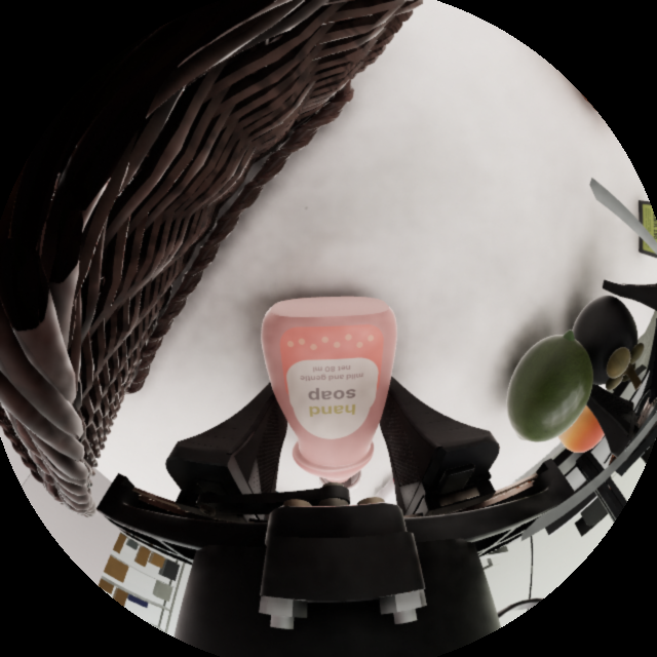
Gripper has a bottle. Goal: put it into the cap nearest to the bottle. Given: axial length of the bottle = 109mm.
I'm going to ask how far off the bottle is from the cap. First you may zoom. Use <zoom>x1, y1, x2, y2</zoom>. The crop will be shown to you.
<zoom>260, 380, 380, 500</zoom>
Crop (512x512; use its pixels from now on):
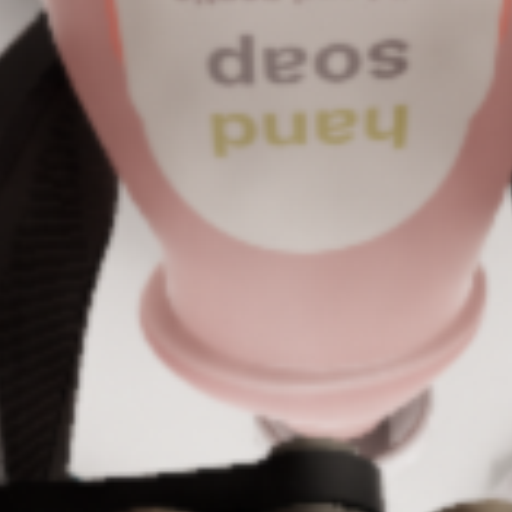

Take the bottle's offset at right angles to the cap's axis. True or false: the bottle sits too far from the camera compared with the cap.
False

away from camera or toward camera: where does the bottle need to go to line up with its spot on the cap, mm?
away from camera, 1.3 mm

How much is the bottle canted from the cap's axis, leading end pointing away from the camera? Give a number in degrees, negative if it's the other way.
1

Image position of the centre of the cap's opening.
(342, 394)

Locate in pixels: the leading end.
(331, 389)

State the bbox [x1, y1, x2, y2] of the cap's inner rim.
[264, 334, 420, 458]

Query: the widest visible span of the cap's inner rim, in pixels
156 px

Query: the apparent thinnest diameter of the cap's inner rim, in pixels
123 px

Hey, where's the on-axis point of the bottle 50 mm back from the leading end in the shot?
(333, 163)

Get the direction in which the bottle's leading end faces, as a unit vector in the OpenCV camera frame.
[0.02, 0.92, 0.38]

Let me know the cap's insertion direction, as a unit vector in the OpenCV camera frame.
[0.02, 0.93, 0.37]

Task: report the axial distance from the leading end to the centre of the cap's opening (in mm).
3.4 mm

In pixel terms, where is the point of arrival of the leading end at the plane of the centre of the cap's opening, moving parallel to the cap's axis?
(331, 400)
